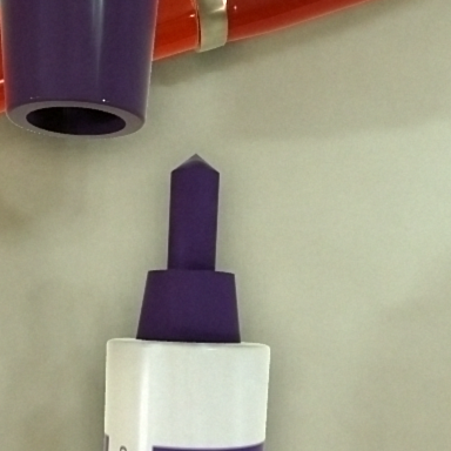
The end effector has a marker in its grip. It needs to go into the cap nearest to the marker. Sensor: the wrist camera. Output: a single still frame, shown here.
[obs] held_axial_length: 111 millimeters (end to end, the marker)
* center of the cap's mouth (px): (76, 122)
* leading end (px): (196, 153)
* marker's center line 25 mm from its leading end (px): (185, 398)
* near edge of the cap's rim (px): (72, 106)
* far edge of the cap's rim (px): (79, 135)
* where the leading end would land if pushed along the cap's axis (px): (198, 102)
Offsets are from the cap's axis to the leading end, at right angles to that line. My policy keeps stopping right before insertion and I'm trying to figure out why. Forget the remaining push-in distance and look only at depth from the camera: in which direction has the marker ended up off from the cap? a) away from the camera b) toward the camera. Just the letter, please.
b
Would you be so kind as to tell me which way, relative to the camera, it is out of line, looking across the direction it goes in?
Toward the camera
